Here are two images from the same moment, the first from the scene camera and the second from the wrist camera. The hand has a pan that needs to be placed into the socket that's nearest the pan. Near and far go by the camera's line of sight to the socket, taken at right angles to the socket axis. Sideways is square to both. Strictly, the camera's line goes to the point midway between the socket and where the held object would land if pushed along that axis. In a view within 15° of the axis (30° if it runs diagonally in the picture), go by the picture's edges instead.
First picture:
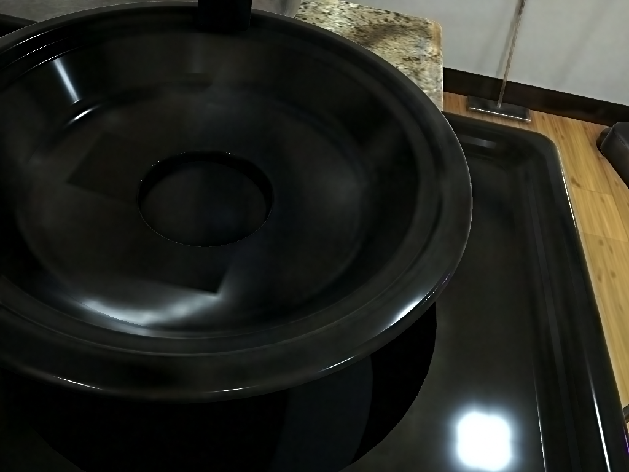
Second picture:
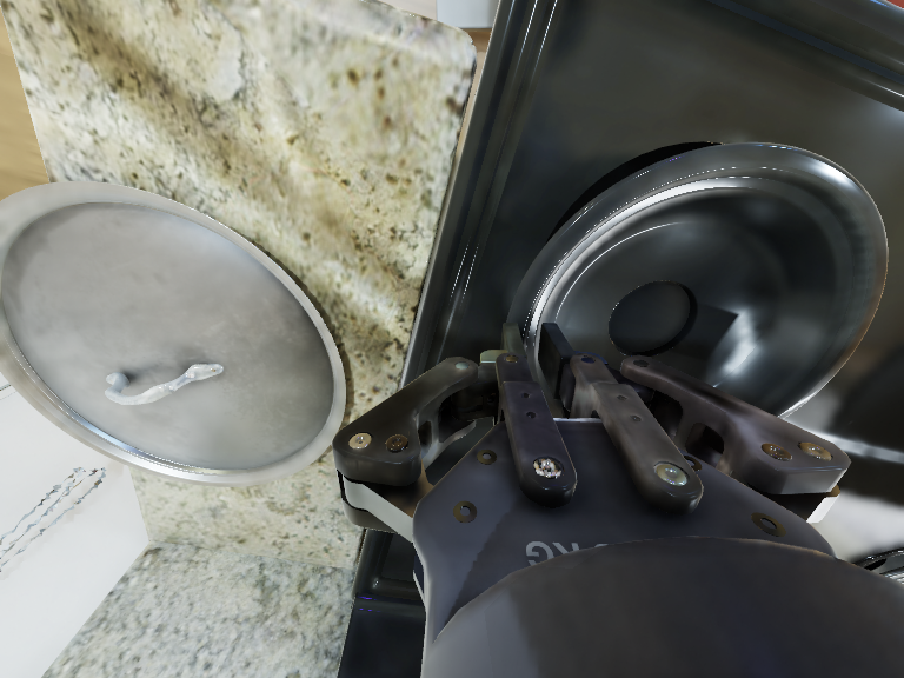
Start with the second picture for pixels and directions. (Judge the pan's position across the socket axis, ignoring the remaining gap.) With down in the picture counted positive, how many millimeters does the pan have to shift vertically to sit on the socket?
-16.5 mm

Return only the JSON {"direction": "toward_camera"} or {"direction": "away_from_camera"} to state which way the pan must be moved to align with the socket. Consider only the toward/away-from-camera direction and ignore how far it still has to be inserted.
{"direction": "away_from_camera"}
